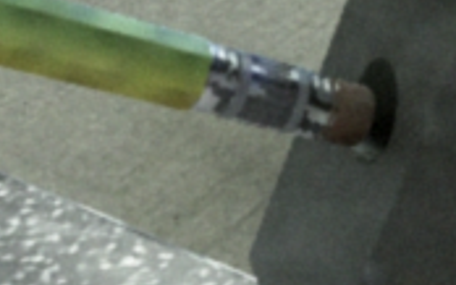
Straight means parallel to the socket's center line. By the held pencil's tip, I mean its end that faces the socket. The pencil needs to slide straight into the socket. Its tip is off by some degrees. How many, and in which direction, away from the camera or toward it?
3 degrees, away from the camera.
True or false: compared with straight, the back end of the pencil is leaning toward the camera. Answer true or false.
true
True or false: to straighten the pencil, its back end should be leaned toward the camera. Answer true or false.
false
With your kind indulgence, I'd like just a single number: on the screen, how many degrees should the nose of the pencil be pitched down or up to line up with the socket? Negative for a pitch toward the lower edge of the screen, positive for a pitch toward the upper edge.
+5°
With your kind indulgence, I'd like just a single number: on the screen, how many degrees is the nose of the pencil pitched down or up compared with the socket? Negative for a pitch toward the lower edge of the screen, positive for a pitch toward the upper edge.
-5°
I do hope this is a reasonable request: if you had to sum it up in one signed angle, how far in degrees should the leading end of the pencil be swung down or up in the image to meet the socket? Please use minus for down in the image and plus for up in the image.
+5°
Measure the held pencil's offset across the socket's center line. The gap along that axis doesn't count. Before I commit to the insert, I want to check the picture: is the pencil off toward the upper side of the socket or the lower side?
It's off toward the lower side in the picture.
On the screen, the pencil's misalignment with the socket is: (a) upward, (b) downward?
(b) downward
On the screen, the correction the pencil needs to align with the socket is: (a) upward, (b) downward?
(a) upward
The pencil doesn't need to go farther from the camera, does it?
Yes, it does.
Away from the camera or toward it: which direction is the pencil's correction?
Away from the camera.
